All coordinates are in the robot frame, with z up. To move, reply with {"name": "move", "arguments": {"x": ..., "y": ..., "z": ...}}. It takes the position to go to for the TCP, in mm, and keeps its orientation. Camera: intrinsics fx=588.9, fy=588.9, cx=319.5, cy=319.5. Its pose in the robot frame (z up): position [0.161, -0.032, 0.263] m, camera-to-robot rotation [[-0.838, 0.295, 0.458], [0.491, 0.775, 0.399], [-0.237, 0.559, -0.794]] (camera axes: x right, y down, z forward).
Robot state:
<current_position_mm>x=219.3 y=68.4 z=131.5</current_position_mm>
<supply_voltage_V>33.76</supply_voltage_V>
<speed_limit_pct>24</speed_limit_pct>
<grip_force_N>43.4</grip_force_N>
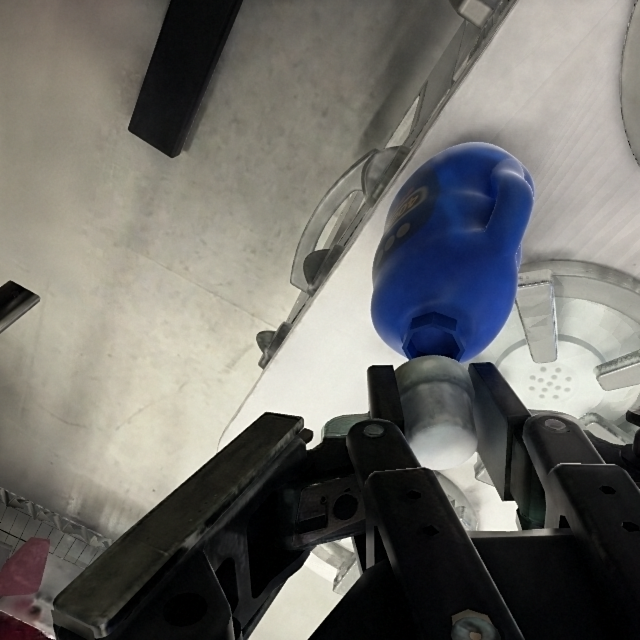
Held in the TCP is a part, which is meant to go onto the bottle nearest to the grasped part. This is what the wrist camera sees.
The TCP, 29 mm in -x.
{"name": "move", "arguments": {"x": 190.3, "y": 68.4, "z": 131.5}}
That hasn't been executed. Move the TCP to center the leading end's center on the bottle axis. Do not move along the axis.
{"name": "move", "arguments": {"x": 219.3, "y": 68.3, "z": 131.5}}
